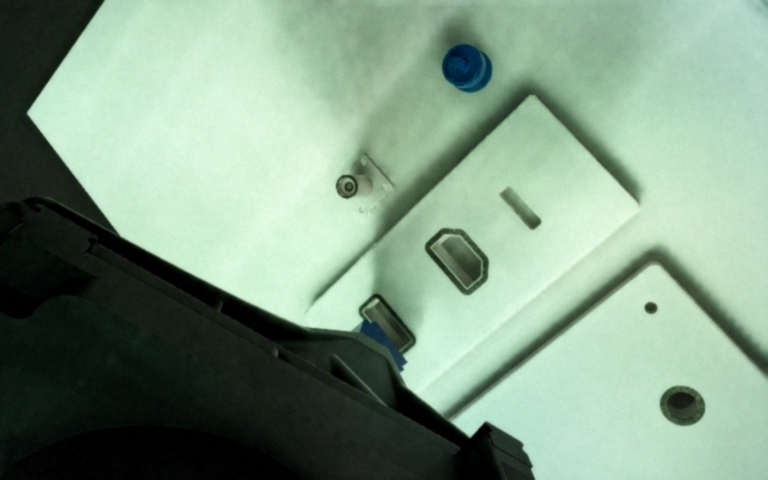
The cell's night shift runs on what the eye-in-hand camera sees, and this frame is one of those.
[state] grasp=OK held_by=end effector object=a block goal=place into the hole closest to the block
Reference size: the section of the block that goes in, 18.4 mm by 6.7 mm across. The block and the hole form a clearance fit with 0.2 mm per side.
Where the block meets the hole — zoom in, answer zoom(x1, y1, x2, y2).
zoom(320, 280, 460, 420)
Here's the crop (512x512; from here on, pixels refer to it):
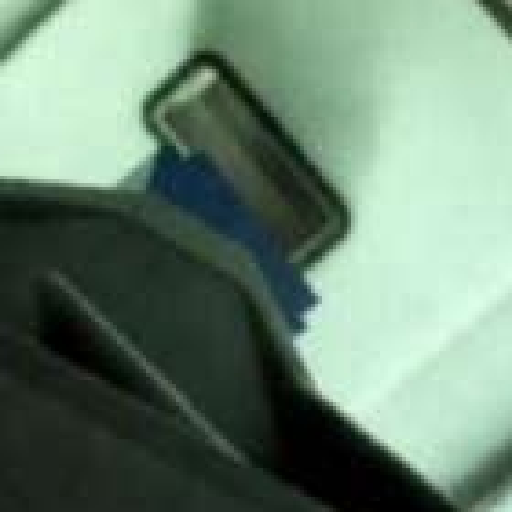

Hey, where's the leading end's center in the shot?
(237, 244)

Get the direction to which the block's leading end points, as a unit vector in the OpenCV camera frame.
[0.36, -0.04, 0.93]

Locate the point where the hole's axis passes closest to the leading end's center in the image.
(211, 186)

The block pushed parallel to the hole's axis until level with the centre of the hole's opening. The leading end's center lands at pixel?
(268, 222)

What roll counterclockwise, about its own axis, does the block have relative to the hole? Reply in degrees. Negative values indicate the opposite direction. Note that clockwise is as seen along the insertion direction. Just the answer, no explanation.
-1

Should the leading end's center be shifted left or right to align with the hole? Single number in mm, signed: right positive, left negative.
-2.6

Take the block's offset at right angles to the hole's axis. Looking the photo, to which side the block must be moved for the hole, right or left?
Left

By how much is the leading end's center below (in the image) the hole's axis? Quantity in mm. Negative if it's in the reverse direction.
5.4

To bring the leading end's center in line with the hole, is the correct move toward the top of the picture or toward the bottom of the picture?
Up
